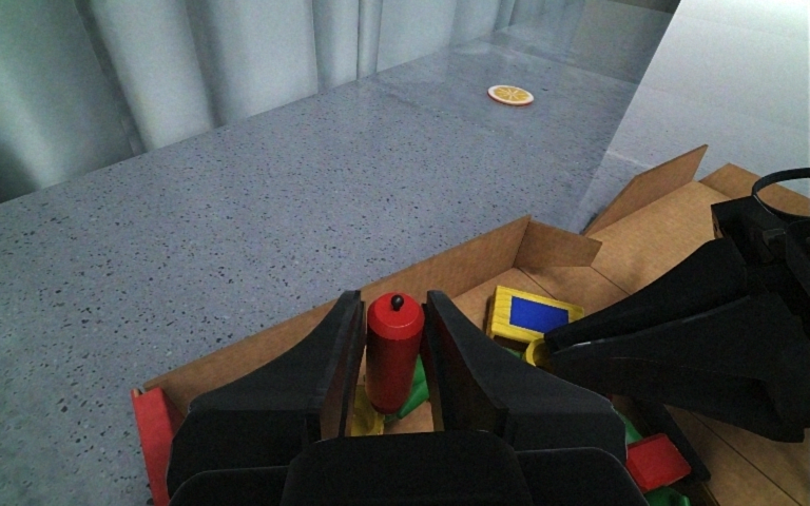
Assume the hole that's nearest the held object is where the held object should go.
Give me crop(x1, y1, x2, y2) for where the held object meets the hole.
crop(280, 310, 470, 500)
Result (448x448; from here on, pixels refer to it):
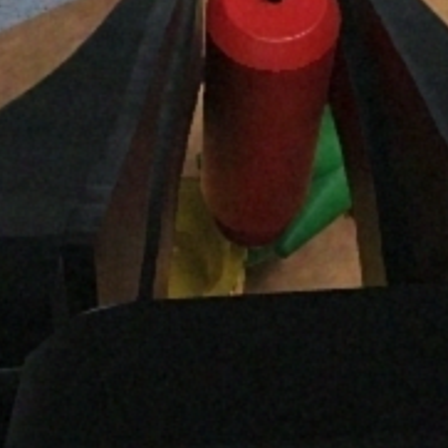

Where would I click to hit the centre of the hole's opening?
x=170, y=246

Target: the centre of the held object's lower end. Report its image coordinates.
x=251, y=213

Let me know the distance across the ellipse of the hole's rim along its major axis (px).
123

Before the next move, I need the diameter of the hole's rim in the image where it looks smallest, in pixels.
115

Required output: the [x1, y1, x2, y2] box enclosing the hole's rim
[109, 190, 229, 309]

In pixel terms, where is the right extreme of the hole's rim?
x=230, y=247

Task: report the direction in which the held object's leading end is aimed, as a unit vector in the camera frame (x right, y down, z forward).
[-0.08, 0.73, 0.68]

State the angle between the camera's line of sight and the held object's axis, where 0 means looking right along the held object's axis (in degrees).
26.2

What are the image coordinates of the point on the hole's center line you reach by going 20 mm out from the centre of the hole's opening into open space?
x=169, y=183

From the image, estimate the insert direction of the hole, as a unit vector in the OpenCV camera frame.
[-0.09, 0.73, 0.68]

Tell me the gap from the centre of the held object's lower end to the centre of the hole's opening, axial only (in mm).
5.1

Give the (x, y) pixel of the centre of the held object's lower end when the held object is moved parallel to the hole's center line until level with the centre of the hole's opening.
x=250, y=228

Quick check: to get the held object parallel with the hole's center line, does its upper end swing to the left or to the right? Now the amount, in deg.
0.3° right

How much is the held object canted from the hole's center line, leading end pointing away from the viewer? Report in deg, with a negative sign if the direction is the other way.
-0.3

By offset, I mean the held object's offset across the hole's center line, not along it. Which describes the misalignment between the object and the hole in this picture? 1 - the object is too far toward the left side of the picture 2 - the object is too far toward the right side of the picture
2

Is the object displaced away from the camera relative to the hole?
Yes

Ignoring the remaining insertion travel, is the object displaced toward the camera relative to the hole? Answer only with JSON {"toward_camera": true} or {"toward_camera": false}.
{"toward_camera": false}

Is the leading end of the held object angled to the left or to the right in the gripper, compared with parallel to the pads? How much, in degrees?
1.3° left

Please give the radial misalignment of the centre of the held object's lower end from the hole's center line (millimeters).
12.8
